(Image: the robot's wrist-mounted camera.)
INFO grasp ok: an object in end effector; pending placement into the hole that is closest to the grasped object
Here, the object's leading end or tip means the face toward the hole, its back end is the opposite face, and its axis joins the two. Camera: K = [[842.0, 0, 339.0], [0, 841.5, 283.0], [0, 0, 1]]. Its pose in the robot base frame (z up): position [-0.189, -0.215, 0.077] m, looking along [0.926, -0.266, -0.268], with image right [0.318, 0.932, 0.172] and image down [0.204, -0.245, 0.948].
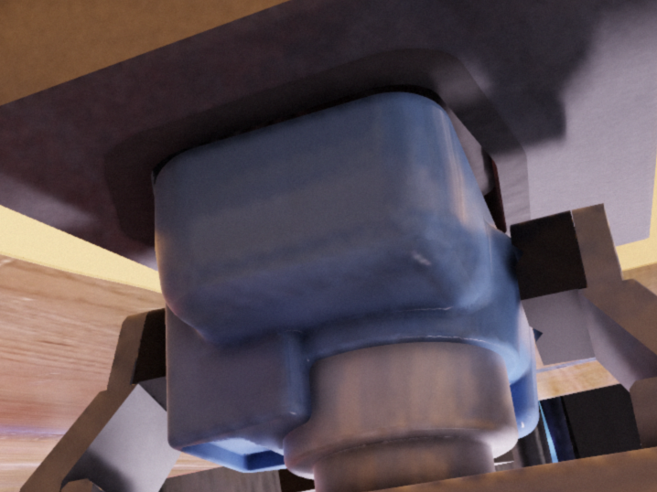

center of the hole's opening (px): (346, 215)
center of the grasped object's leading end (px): (353, 241)
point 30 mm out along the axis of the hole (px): (376, 373)
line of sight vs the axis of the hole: 70 degrees
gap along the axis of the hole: 7.1 mm
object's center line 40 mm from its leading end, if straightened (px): (396, 469)
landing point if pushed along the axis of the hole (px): (346, 204)
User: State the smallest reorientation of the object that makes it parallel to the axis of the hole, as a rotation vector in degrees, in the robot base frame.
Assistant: [-2, 9, 0]
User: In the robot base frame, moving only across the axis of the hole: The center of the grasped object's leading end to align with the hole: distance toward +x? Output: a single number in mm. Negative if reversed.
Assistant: 5.3
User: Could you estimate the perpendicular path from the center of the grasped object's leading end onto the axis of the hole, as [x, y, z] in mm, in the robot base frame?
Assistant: [5.3, -1.7, 0.0]
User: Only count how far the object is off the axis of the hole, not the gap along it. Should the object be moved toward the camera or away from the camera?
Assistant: away from the camera
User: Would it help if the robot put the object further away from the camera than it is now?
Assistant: Yes
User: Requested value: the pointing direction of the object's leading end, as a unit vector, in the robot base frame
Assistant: [0.15, 0.03, -0.99]
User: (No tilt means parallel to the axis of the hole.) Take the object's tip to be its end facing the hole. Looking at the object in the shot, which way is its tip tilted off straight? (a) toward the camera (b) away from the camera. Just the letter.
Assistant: b
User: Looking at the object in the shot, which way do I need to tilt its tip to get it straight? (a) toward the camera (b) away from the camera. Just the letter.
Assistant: a
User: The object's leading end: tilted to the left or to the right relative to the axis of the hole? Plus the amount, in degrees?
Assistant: right, 4 degrees
